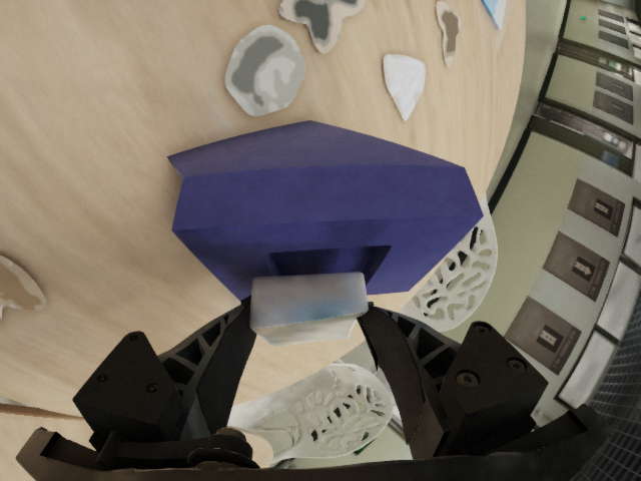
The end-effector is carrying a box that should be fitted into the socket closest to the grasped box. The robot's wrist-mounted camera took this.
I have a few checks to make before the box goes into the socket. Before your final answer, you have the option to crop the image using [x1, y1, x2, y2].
[190, 160, 430, 400]
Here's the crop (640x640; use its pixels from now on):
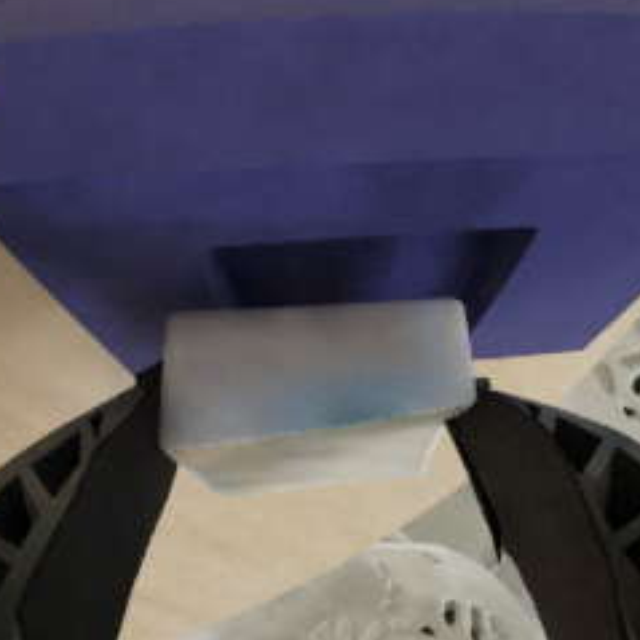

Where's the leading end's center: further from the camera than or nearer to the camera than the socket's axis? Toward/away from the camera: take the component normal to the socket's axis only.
Further

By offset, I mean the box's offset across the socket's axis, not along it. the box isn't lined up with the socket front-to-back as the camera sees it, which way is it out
back, away from the camera

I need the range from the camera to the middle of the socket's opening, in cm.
14.2 cm

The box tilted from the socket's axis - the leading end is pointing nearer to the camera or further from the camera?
Further

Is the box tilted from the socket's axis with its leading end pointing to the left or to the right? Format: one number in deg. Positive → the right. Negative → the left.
1

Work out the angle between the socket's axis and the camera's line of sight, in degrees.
71 deg

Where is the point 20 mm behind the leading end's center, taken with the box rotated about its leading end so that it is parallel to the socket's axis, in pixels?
(322, 461)

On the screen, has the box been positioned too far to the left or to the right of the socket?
It has been positioned too far to the left.

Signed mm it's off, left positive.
9.2 mm

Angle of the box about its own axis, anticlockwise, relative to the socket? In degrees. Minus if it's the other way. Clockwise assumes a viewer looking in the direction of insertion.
0

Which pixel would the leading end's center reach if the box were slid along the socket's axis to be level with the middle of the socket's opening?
(315, 330)

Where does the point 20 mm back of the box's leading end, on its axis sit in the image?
(321, 459)

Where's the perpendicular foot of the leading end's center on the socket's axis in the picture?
(363, 344)

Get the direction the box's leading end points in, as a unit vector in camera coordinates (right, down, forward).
[-0.05, -0.85, 0.52]

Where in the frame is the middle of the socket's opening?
(361, 306)
